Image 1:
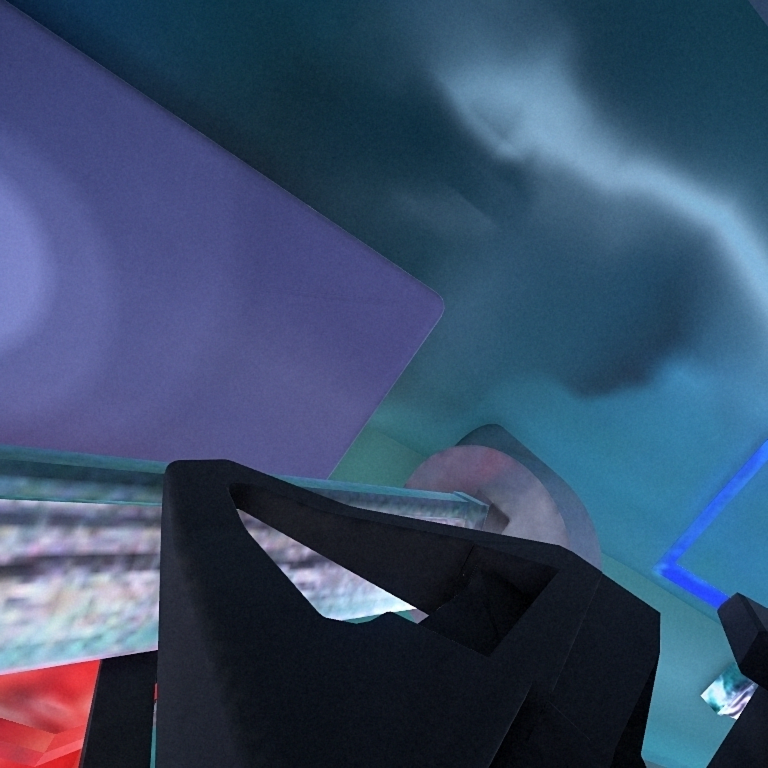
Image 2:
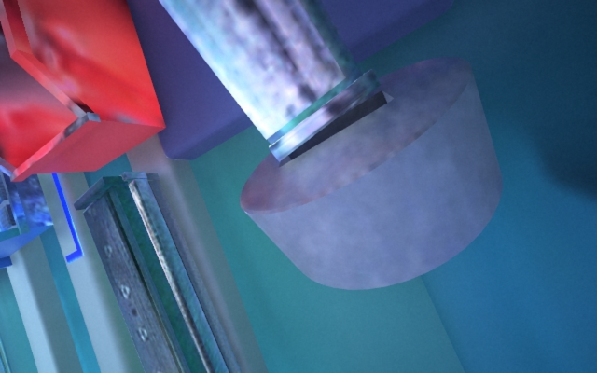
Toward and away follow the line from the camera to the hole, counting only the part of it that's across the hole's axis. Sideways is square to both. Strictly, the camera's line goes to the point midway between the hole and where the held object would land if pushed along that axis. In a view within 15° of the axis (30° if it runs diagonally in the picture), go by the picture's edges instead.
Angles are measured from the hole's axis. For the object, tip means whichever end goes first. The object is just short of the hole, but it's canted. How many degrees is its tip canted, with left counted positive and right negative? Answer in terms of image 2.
-2°
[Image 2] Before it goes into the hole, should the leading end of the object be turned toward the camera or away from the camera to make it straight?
away
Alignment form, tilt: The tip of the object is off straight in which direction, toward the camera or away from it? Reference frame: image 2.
The tip is off straight by 6° toward the camera.
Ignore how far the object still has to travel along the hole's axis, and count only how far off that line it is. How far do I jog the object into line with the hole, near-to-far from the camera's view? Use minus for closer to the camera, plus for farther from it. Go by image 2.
+1 mm
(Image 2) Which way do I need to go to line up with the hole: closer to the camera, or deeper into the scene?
Deeper into the scene.
